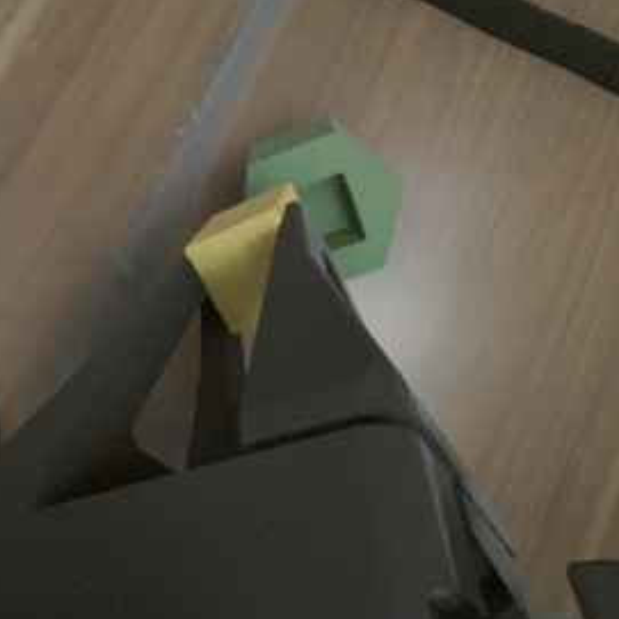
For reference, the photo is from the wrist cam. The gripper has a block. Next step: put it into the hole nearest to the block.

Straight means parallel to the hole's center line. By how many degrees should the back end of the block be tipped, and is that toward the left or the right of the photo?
8.6°, toward the right.

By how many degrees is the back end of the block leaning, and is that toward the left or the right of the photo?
8.6°, toward the left.

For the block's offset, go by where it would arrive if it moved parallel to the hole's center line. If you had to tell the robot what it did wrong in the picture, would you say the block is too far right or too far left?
I'd say it's too far left.

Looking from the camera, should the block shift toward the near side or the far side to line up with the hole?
Far side

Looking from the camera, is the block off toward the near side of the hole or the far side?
Near side

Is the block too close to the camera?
Yes.

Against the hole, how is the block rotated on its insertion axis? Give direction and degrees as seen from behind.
Anticlockwise 5.9°

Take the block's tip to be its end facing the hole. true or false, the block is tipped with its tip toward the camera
false

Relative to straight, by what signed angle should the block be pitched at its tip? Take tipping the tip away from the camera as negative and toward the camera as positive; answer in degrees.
+4.8°

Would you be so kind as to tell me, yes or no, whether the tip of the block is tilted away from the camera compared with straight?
Yes
